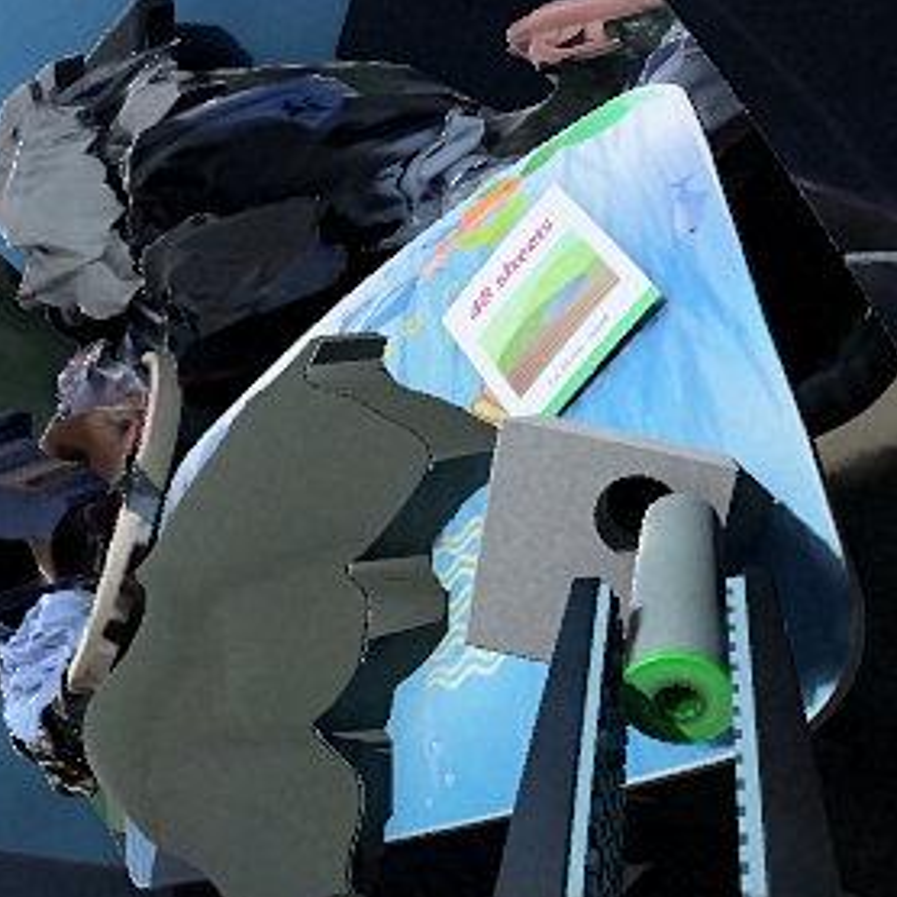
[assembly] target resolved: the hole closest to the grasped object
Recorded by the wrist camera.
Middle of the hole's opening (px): [639, 517]
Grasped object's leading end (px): [682, 524]
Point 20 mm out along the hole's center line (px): [633, 530]
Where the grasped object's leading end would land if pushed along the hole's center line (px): [682, 520]
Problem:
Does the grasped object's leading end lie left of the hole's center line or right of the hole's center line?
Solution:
Right
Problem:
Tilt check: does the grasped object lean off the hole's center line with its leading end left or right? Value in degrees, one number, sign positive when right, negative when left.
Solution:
+1.1
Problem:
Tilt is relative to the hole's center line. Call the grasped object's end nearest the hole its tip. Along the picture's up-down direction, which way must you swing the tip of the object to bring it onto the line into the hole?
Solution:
Downward
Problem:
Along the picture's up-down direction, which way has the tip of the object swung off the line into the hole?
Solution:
Upward
